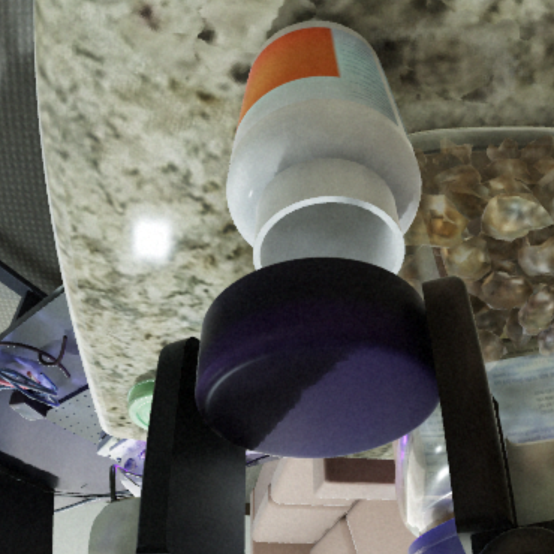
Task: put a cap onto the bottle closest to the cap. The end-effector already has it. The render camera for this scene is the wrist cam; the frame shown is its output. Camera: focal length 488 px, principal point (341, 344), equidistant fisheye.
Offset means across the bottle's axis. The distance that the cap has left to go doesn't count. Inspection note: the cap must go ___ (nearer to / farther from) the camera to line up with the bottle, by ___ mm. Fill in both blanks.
Farther from, 7.3 mm
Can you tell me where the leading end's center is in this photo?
(316, 338)
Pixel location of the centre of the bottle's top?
(329, 257)
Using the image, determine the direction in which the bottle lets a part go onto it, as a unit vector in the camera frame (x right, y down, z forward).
[-0.07, -0.80, 0.59]
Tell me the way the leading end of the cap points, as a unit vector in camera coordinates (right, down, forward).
[-0.09, -0.81, 0.59]
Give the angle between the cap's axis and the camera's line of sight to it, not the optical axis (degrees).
53 degrees
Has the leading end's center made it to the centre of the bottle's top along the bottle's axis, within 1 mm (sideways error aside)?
No
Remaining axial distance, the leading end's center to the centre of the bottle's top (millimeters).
27.8 mm
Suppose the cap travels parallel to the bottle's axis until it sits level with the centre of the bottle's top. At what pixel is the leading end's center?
(312, 234)
